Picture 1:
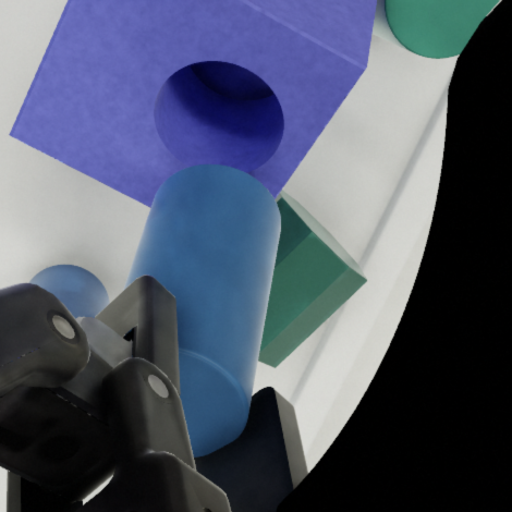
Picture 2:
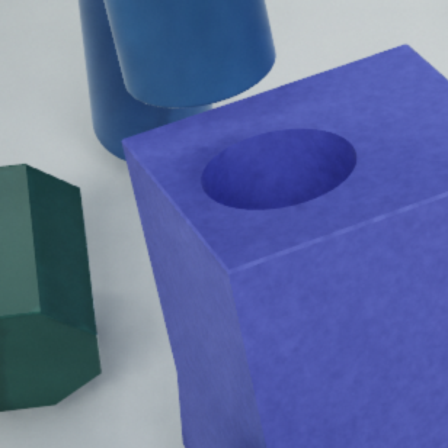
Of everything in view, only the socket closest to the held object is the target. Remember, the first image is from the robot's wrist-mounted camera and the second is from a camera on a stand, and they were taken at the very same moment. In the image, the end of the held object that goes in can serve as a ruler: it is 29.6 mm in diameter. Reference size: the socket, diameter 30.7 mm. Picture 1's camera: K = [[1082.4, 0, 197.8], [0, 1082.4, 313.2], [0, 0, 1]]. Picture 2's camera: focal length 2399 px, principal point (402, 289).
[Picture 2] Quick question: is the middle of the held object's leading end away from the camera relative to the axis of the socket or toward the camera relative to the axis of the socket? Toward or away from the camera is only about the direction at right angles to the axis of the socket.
Away
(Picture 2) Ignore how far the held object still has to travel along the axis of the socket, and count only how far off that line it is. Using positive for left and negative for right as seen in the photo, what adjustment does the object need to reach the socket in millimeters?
-10.9 mm
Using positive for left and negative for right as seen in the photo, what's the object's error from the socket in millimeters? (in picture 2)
+10.9 mm
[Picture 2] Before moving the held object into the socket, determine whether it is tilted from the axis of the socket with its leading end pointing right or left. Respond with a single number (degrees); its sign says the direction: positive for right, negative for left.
1
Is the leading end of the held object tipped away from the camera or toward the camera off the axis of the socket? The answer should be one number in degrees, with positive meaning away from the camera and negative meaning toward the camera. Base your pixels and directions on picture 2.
1
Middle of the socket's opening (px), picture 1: (218, 120)
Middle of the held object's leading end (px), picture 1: (216, 217)
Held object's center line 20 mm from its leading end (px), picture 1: (202, 272)
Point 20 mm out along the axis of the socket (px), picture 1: (202, 168)
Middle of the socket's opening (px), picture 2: (278, 168)
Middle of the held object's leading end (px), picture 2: (200, 70)
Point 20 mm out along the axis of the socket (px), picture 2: (260, 77)
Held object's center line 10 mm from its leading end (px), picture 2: (190, 24)
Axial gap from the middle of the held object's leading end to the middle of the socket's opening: 20.4 mm
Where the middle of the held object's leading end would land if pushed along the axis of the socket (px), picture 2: (220, 161)
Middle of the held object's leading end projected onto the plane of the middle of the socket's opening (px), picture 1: (231, 167)
